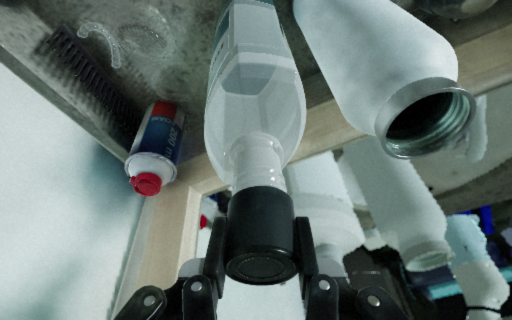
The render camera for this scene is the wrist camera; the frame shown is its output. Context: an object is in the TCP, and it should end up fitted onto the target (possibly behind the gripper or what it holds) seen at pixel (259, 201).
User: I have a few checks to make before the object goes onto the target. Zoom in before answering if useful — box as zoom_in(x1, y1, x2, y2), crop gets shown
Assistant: zoom_in(190, 150, 330, 290)
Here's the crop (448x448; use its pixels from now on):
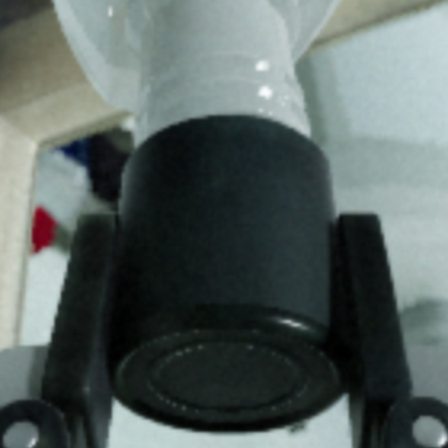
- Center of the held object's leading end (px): (227, 182)
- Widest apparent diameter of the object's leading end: 210 px
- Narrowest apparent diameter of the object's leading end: 129 px
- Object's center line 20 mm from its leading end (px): (227, 272)
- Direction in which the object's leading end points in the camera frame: [0.02, -0.67, 0.74]
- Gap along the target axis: 5.3 mm
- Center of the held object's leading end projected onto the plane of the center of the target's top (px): (225, 161)
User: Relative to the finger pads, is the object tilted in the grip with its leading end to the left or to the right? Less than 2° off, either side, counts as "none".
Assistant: none
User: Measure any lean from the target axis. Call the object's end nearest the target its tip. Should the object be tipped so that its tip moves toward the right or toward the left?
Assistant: Its tip should move toward the left.
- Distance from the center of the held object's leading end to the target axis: 0.9 mm
